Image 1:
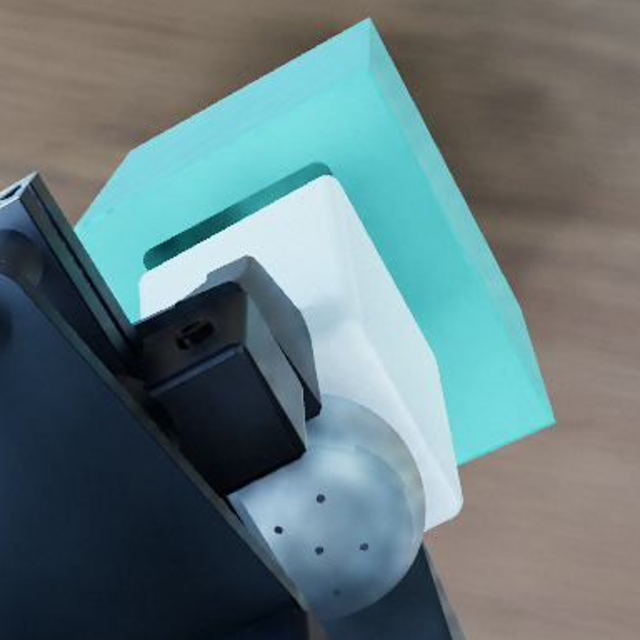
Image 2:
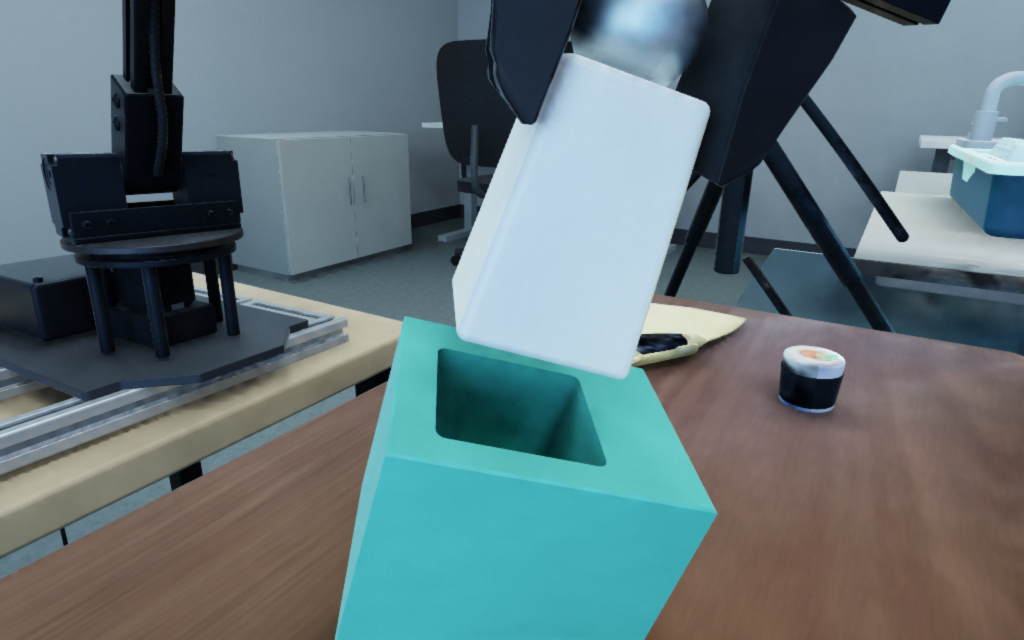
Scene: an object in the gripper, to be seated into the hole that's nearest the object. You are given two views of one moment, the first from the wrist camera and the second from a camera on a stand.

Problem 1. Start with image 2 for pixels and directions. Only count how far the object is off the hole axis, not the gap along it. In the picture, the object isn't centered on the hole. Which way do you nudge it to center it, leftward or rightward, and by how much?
Rightward, 2.4 mm

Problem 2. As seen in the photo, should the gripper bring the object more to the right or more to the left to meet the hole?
It should bring it more to the right.

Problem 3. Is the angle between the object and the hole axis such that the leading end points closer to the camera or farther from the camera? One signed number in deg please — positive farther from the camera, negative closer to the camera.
-6

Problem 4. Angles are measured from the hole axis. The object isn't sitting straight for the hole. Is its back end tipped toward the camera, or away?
Away

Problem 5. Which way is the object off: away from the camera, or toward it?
away

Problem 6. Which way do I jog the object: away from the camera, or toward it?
toward

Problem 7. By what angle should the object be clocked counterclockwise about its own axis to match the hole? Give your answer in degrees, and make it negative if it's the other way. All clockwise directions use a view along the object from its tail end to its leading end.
0
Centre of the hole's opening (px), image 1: (282, 300)
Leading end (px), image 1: (288, 321)
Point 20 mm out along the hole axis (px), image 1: (274, 342)
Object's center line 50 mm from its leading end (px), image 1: (305, 456)
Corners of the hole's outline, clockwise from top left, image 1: (138, 255), (323, 156), (426, 346), (244, 432)
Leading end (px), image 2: (531, 328)
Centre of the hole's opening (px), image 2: (516, 402)
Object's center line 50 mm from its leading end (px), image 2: (613, 103)
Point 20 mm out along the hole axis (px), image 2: (543, 328)
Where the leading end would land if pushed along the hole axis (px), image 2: (508, 393)
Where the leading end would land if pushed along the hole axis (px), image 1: (294, 285)

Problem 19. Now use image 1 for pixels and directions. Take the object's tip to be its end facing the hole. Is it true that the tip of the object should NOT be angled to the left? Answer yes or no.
yes

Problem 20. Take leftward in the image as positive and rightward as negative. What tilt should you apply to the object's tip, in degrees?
-5°
